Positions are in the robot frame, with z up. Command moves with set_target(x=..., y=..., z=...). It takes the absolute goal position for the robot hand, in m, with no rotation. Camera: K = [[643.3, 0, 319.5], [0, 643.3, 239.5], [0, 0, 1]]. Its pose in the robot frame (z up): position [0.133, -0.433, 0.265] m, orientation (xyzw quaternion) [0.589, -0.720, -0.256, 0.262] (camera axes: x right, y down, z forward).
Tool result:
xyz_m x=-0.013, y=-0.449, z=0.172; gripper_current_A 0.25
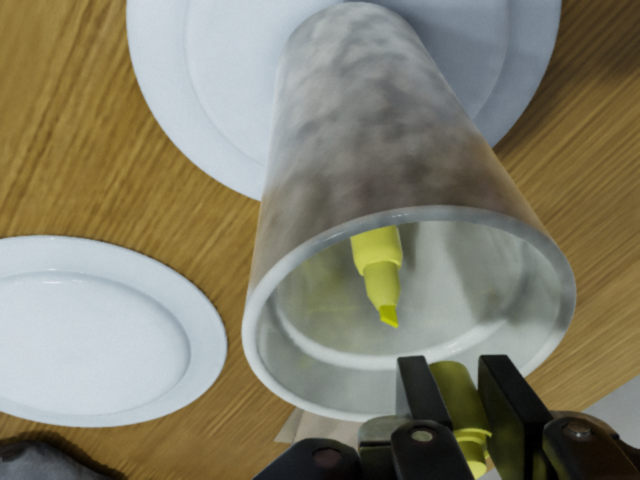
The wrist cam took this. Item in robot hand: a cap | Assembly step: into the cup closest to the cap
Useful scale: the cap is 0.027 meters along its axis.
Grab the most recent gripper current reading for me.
0.25 A
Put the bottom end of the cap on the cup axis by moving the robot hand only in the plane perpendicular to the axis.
set_target(x=-0.005, y=-0.443, z=0.172)
